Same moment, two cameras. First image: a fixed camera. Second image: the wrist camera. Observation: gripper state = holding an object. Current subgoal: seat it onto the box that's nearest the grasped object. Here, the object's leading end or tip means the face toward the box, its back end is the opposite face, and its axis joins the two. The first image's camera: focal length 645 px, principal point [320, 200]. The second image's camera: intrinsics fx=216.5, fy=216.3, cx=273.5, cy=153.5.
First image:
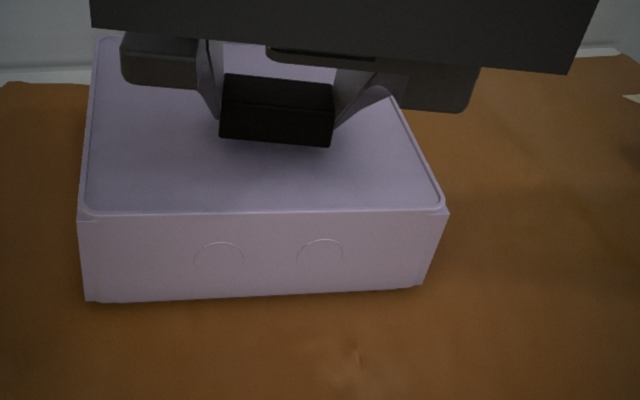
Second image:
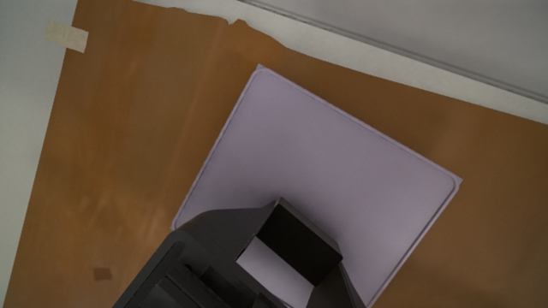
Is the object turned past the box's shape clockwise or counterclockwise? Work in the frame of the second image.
clockwise

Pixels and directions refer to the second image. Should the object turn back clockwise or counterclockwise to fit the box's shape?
counterclockwise

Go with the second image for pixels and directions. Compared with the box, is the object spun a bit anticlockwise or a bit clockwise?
clockwise

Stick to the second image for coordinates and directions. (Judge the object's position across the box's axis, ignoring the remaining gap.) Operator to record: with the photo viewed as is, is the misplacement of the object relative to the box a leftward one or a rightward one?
Leftward

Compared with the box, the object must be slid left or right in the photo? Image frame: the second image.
Right

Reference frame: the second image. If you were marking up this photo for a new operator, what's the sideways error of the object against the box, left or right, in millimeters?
Left, 1.9 mm

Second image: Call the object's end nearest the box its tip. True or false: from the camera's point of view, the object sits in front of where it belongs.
False

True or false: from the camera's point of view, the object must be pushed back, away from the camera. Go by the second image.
False

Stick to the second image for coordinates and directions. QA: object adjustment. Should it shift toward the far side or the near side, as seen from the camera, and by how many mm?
Near side, 17.2 mm
